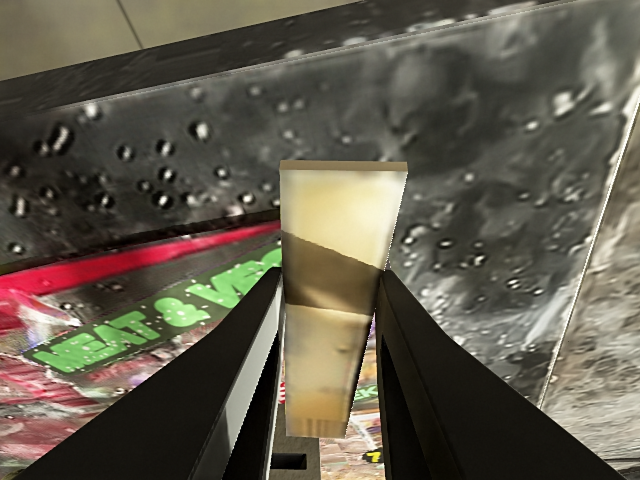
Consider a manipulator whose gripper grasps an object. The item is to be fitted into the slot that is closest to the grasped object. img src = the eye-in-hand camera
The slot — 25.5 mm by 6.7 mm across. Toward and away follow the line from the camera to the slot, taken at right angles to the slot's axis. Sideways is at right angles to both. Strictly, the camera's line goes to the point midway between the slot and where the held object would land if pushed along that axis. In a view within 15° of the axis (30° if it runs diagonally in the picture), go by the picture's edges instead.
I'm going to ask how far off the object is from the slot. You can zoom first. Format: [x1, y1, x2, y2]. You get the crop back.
[170, 260, 390, 480]
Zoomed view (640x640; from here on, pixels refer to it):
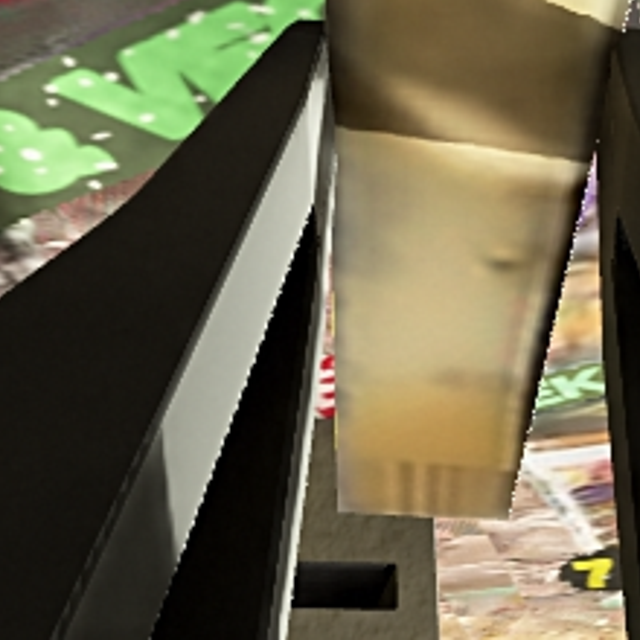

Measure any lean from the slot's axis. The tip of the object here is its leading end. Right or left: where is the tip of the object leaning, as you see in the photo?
right

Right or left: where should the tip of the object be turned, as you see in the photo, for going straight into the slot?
left

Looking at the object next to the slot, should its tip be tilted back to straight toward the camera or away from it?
Its tip should be tilted back toward the camera.

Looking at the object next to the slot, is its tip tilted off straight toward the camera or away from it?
Its tip is tilted off away from the camera.

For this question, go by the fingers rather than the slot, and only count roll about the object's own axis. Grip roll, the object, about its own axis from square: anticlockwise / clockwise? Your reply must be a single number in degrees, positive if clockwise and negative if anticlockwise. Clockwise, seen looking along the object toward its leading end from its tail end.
1

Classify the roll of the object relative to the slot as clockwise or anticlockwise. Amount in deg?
Clockwise, 5 degrees

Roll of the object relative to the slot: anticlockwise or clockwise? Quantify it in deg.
Clockwise, 5 degrees
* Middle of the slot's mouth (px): (310, 584)
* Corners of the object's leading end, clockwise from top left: (339, 489), (508, 499), (508, 524), (337, 515)
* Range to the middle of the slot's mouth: 22.8 cm
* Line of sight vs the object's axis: 20 degrees
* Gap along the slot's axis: 34 mm
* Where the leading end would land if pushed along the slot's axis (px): (379, 599)
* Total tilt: 9 degrees
